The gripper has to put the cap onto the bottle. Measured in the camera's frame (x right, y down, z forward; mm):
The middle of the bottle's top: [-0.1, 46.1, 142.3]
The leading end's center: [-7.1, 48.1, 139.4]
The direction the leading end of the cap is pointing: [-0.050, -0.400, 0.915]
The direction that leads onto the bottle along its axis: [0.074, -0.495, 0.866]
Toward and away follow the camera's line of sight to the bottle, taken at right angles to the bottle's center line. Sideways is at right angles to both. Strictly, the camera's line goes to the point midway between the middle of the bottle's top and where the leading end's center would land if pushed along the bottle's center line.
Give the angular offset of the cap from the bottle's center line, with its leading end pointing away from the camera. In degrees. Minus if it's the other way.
+7
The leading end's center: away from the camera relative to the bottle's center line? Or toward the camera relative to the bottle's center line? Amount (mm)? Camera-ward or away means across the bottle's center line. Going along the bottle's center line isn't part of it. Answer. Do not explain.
away, 0.9 mm
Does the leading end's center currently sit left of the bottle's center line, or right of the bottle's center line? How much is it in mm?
left, 6.7 mm
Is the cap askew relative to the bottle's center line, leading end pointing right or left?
left
